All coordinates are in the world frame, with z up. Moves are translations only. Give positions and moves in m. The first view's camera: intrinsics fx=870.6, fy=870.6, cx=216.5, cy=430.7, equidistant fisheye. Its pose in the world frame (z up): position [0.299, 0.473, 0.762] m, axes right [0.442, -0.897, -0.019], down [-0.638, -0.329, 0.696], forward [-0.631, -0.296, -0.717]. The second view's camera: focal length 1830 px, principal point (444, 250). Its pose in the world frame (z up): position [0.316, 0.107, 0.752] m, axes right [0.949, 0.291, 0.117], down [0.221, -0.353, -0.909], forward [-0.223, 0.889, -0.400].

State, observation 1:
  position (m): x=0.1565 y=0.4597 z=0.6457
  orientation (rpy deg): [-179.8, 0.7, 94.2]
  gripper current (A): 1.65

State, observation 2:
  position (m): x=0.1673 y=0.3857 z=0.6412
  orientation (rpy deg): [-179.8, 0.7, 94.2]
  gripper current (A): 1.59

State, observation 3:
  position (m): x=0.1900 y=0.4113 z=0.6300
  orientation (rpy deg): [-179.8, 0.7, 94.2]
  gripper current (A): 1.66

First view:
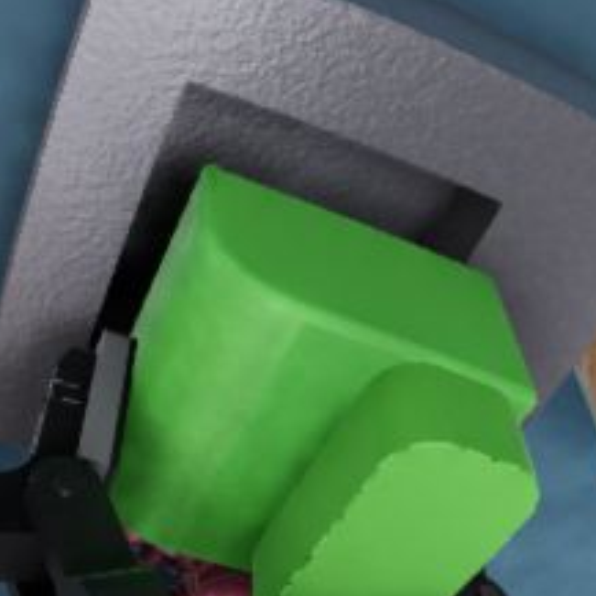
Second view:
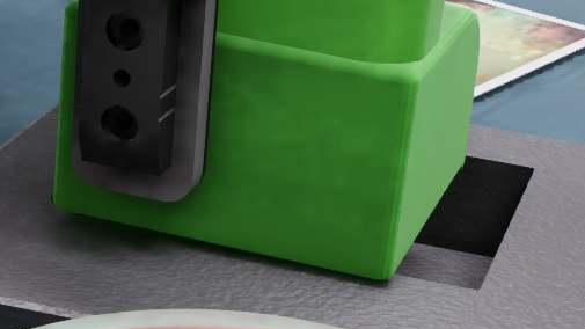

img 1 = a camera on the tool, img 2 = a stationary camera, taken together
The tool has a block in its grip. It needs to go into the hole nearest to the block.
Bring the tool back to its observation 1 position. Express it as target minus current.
x=-0.0335 y=0.0484 z=0.0157

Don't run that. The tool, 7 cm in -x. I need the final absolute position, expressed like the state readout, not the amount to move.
x=0.1200 y=0.4113 z=0.6300
